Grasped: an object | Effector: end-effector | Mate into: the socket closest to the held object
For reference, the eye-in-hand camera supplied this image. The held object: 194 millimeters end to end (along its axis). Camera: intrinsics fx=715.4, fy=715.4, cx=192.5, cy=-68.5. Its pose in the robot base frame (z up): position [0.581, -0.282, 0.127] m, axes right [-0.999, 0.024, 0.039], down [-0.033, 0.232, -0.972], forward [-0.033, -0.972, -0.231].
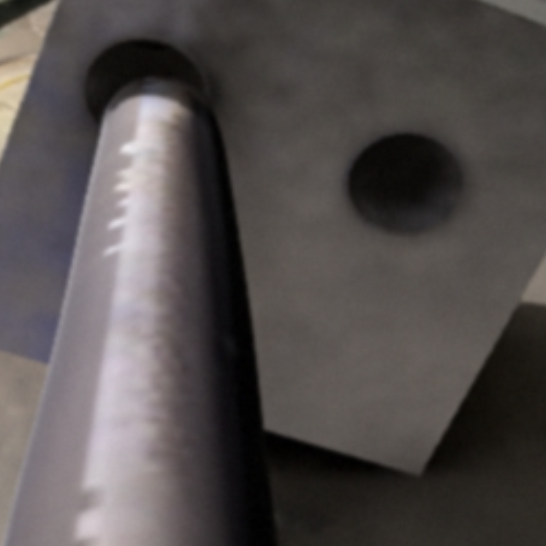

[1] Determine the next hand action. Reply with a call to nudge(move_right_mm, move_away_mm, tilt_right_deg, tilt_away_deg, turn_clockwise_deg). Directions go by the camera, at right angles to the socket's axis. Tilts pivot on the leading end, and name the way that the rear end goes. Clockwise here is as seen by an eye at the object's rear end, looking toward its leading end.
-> nudge(-2.9, -5.1, 0, 6, 0)

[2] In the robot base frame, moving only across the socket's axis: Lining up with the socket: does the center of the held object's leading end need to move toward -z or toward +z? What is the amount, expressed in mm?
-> +z, 5 mm

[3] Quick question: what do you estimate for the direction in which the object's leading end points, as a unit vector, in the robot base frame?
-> [0.01, -0.99, -0.10]

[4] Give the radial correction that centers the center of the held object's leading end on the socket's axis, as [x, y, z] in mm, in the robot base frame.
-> [2.8, 0.0, 5.2]

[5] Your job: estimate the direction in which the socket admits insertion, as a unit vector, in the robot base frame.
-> [0.00, -1.00, 0.00]

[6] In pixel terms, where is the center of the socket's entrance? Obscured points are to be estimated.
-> [144, 94]

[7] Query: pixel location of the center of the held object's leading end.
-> [161, 127]

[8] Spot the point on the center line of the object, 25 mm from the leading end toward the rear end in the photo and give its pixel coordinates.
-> [159, 209]

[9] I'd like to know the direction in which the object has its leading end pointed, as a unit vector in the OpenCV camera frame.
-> [-0.04, -0.13, 0.99]

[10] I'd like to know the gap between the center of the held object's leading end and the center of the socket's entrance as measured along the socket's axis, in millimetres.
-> 1 mm

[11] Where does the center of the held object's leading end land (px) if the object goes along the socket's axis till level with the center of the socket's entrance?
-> [161, 124]

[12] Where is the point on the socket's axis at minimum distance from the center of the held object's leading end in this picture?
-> [144, 97]

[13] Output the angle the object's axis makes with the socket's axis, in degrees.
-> 6°
